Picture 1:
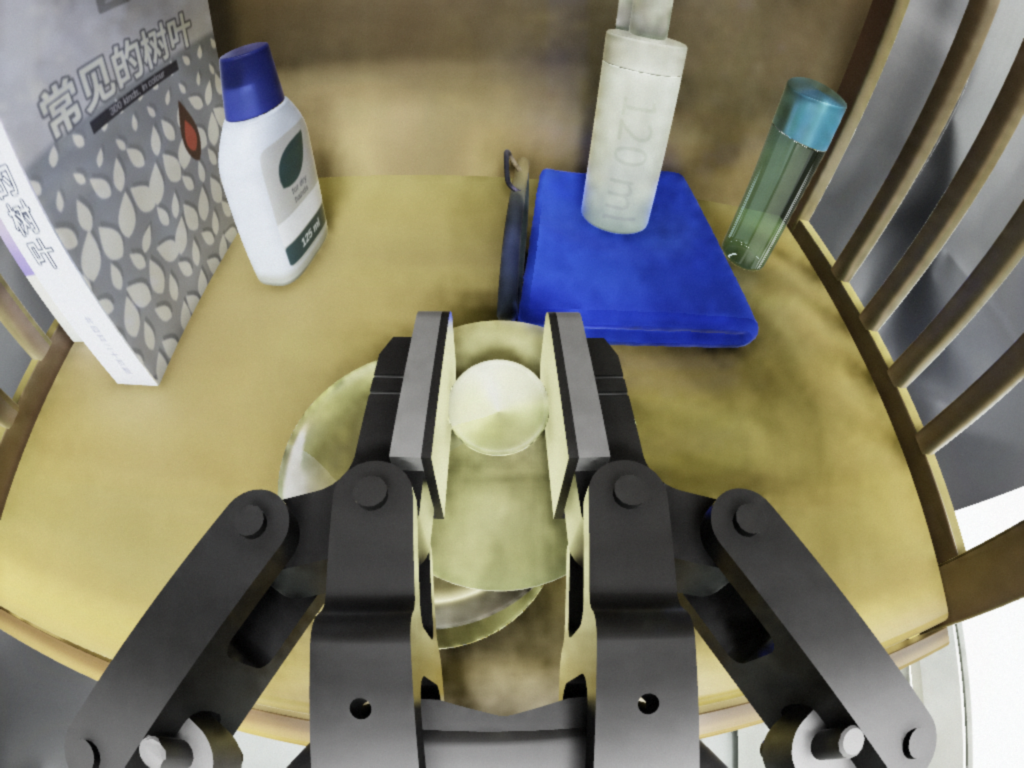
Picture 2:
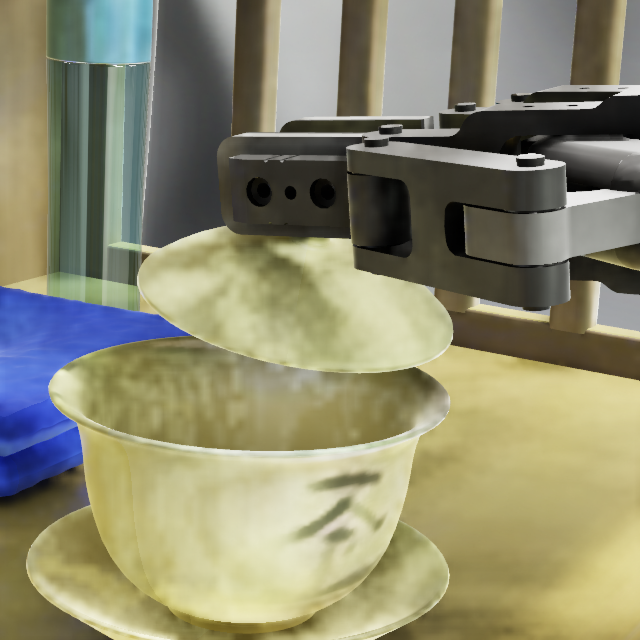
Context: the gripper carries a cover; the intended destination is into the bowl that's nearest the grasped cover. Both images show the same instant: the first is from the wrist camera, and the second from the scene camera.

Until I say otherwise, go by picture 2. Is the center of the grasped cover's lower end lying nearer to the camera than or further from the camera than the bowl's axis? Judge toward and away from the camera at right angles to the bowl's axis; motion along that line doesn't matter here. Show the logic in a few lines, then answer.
Picture 2: bottom at (296,302), bowl at (249,389)
Picture 1: bottom at (499,445), bowl at (421,472)
Let g be the gap along the axis, d the offset away from picture 2's camera, and s the offset to the right in picture 2
s ≈ 9.8 mm
In picture 2 it looks 20.7 mm out along the axis: 0.96 g + 0.28 d = 20.7
In picture 1 it looks 21.1 mm across the axis (right is positive): 0.97 d + 0.25 s = 21.1
Solving: g = 16.0 mm, d = 19.2 mm
Answer: further
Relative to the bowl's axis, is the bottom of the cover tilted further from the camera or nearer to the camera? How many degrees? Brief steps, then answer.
Bottom at (296,302)
10 mm back along its center line: (303,263)
If it were straight, that would be at (298,261)
The difference has a component of 1.3 px nearer to the camera
At about 0.92 px/mm, that's 1.3 / 0.92 = 1.4 mm
Its top leans asin(1.4 / 10) = 8° that way, so its bottom points further from the camera
Answer: further, 8°
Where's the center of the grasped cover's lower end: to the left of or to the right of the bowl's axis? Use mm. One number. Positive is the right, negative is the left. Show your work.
Bottom at (296,302), bowl at (249,389)
Gap along the axis ≈ 15.9 mm
Pushed straight in, it lands at (292,368)
Its miss has a component of 42.6 px to the right
Scale that way ≈ 4.35 px/mm
Offset = 42.6 / 4.35 = 9.8 mm
Answer: 9.8
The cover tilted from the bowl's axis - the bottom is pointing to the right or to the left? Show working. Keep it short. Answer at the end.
Bottom at (296,302)
10 mm back along its center line: (303,263)
If it were straight, that would be at (298,261)
The difference has a component of 5.8 px to the right
At about 4.32 px/mm, that's 5.8 / 4.32 = 1.3 mm
Its top leans asin(1.3 / 10) = 7° that way, so its bottom points to the left
Answer: left
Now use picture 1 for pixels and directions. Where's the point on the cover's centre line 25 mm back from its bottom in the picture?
(498,411)
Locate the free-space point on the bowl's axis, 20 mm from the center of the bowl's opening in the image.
(414,440)
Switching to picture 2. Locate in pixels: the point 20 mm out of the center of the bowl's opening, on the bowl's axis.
(252,303)
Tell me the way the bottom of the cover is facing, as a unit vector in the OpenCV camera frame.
[-0.19, 0.91, 0.38]
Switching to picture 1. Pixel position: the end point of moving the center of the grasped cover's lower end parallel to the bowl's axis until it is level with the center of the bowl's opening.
(496,470)
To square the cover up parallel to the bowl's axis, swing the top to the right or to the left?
right
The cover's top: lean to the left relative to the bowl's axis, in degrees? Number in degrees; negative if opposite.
4
